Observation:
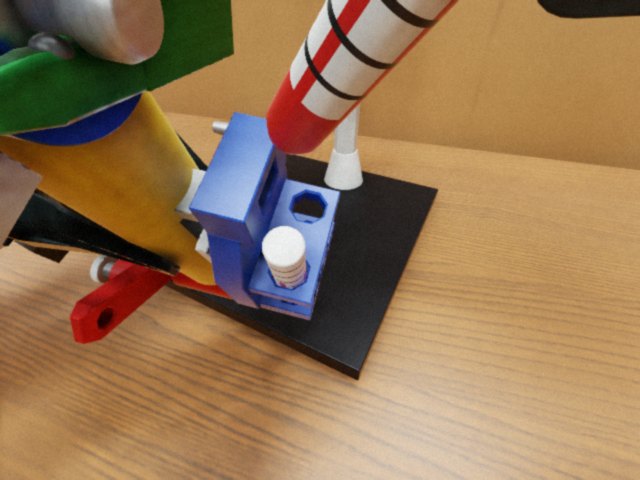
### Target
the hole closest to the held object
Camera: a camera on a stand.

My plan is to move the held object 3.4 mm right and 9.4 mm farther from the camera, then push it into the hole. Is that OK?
No. Swing the held object's rear end 25.1° left and 9.8° farther from the camera, pivoting on its leading end. Then make that move, and push it straight in.
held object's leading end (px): (288, 135)
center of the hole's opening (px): (308, 206)
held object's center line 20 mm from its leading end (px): (361, 35)
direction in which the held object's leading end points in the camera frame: [-0.46, 0.21, 0.86]
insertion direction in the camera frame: [-0.03, 0.37, 0.93]

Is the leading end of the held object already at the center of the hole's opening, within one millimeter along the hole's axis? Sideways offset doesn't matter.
no
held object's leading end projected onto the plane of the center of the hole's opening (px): (298, 236)
